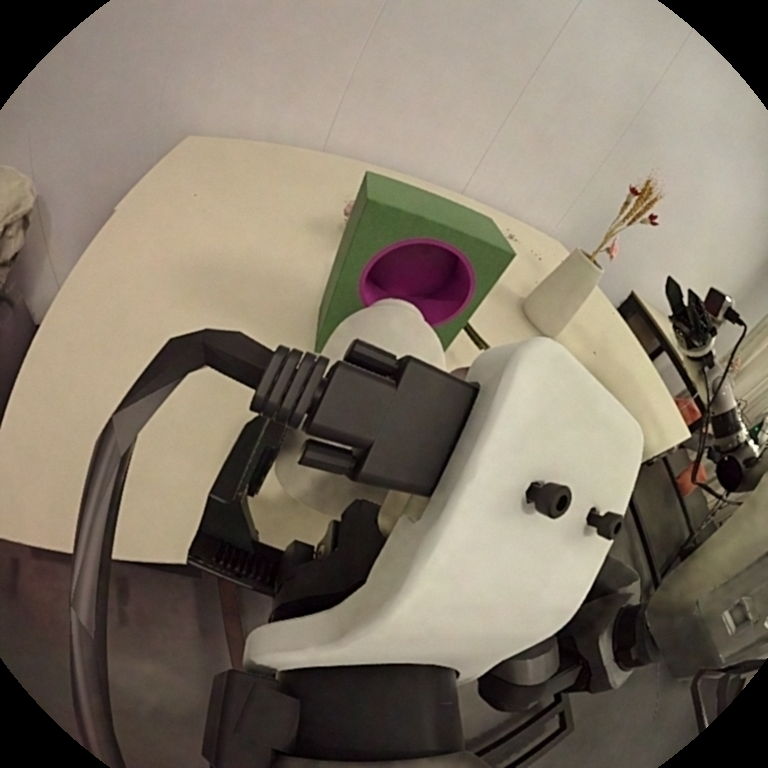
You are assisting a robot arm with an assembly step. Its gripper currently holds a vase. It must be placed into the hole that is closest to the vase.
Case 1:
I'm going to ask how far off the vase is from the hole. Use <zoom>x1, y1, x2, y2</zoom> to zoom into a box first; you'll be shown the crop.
<zoom>130, 160, 590, 620</zoom>
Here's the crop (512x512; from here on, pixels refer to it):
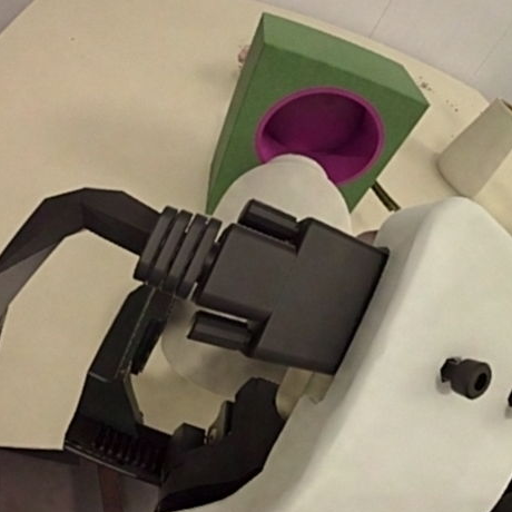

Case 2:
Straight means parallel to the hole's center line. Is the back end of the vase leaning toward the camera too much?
Yes

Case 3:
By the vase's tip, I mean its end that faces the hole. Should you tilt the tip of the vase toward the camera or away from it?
toward

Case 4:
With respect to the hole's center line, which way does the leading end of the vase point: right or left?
Right

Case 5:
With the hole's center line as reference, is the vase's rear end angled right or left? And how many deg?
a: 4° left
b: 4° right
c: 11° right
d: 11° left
d

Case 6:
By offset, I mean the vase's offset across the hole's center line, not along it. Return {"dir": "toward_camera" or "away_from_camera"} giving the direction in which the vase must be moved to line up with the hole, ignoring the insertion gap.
{"dir": "toward_camera"}

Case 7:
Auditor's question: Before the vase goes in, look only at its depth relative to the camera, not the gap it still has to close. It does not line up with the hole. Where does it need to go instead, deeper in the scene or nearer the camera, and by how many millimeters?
Nearer the camera, 22.4 mm
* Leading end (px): (293, 183)
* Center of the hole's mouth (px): (320, 144)
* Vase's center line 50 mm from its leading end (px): (281, 233)
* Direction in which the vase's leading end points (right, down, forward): [0.16, -0.70, 0.69]
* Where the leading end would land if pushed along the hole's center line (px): (292, 174)
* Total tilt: 15°
